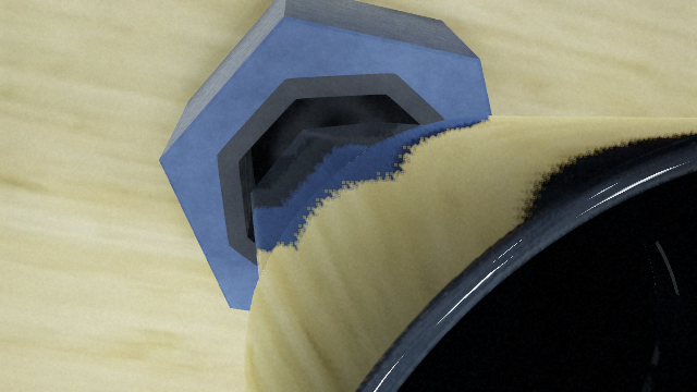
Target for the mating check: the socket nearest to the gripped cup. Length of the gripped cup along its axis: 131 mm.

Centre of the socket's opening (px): [345, 194]
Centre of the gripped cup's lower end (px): [348, 219]
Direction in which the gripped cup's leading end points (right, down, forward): [-0.24, -0.20, 0.95]
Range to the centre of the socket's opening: 18.7 cm
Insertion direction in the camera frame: [-0.07, -0.44, 0.89]
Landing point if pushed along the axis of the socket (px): [345, 196]
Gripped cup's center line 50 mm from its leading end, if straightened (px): [365, 337]

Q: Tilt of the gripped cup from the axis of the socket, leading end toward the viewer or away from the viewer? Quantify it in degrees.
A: Away, 13 degrees

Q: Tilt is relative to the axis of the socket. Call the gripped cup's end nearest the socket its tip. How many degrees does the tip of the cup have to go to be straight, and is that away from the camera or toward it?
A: 13°, toward the camera

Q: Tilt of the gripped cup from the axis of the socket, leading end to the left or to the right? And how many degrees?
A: Left, 12 degrees

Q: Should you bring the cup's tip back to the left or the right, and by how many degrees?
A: The right, 12°
